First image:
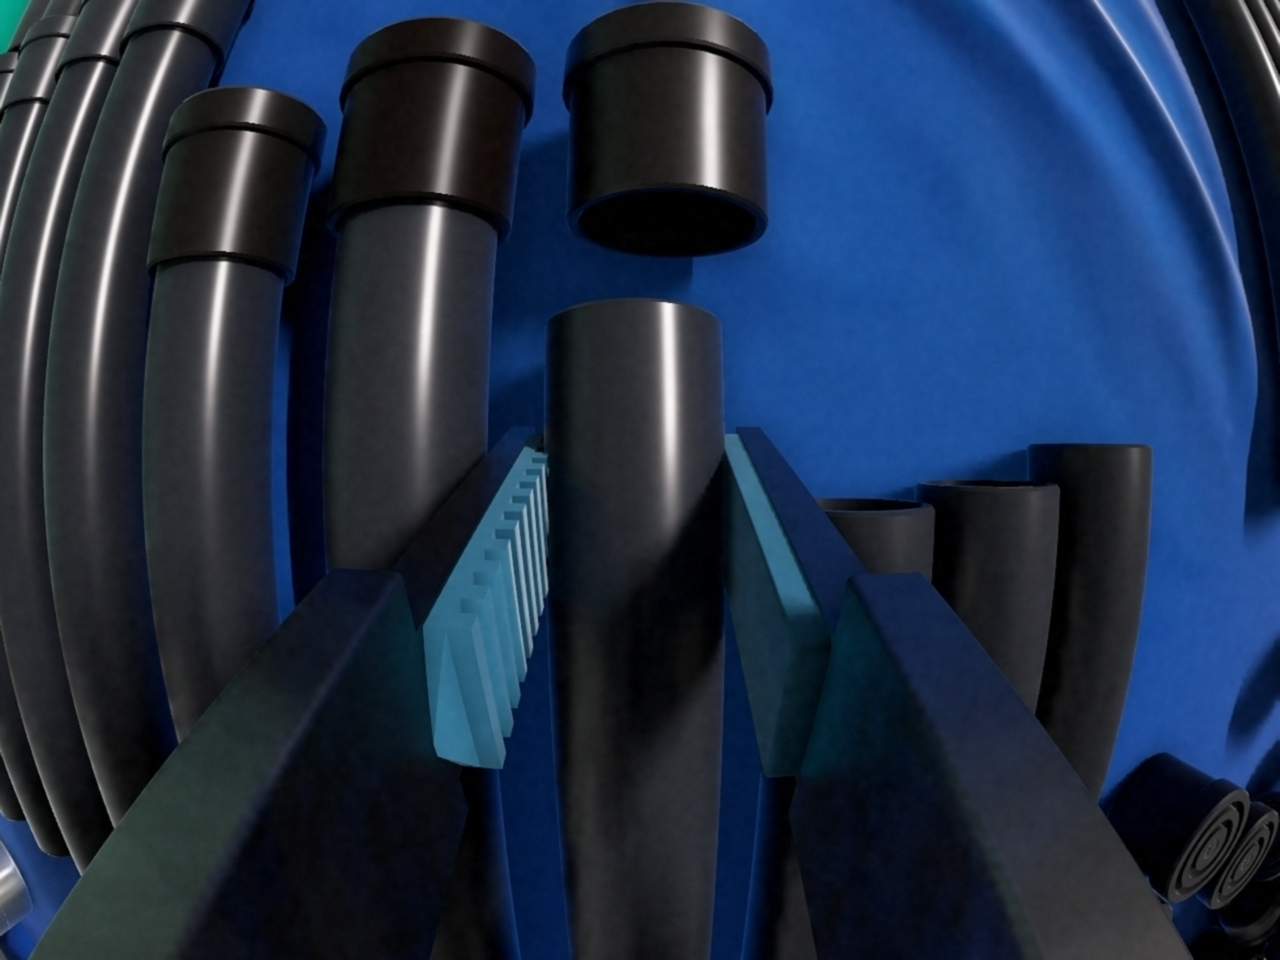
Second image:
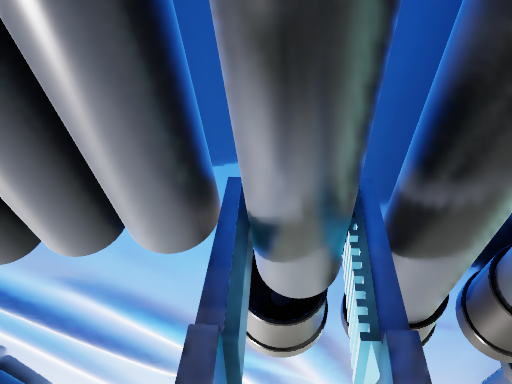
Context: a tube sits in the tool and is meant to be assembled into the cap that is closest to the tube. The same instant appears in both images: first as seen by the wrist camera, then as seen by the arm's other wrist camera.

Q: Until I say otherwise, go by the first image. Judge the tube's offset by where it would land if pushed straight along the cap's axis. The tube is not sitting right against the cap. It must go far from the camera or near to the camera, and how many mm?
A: Near to the camera, by 2 mm.

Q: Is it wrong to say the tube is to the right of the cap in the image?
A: Yes

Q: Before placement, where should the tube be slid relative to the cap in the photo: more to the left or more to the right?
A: It should be slid more to the right.

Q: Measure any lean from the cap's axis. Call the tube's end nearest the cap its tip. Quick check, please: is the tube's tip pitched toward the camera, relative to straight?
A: No

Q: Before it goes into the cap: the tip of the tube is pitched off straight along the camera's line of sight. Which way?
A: Away from the lens

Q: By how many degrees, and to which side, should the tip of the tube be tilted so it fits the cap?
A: 2° to the right
